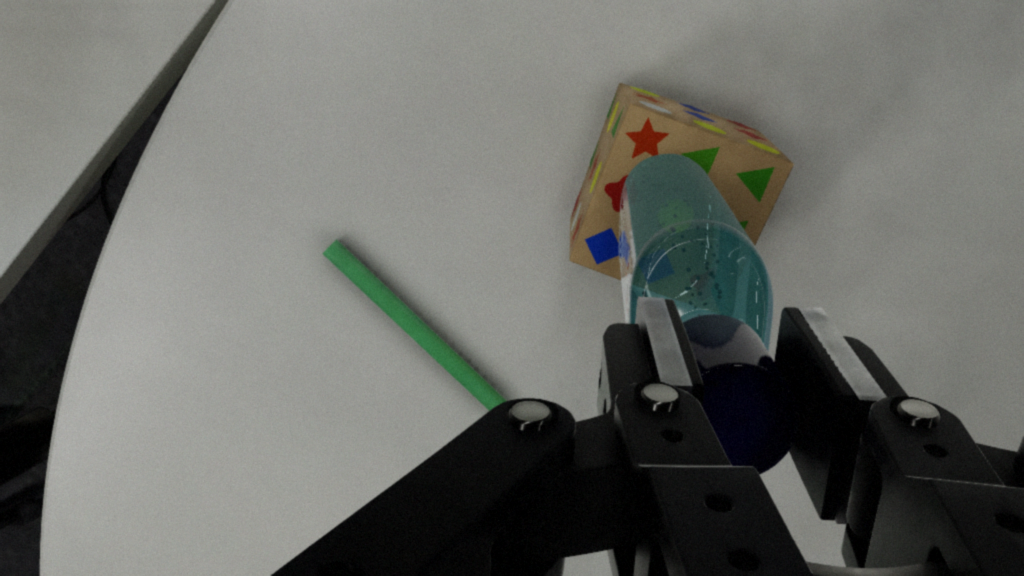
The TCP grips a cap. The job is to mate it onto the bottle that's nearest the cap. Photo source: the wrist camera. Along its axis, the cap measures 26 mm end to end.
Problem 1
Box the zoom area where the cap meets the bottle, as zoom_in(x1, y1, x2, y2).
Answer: zoom_in(590, 230, 810, 450)
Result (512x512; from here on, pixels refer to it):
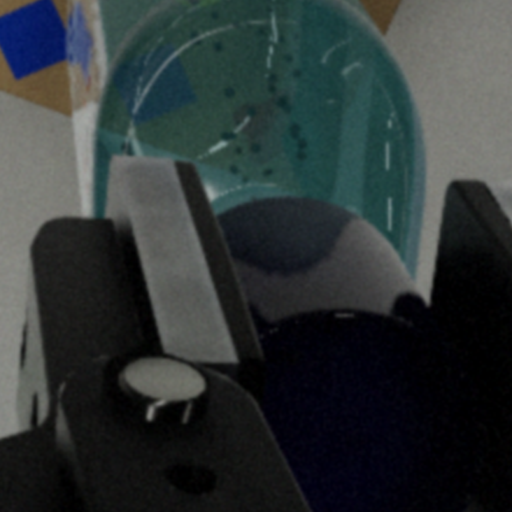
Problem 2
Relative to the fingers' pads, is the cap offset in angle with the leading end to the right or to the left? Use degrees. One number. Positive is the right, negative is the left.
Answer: +2
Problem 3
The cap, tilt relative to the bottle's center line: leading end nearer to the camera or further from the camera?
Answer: further
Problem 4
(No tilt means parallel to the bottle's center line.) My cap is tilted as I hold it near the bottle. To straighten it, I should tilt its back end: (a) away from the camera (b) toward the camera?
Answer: a
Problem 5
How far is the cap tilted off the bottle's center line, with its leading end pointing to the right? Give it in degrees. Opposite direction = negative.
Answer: -1
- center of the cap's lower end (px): (281, 314)
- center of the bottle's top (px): (269, 270)
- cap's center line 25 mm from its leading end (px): (329, 444)
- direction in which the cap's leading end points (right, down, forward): [0.08, -0.31, 0.95]
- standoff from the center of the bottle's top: 9.2 mm
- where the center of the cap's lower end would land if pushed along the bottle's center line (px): (268, 271)
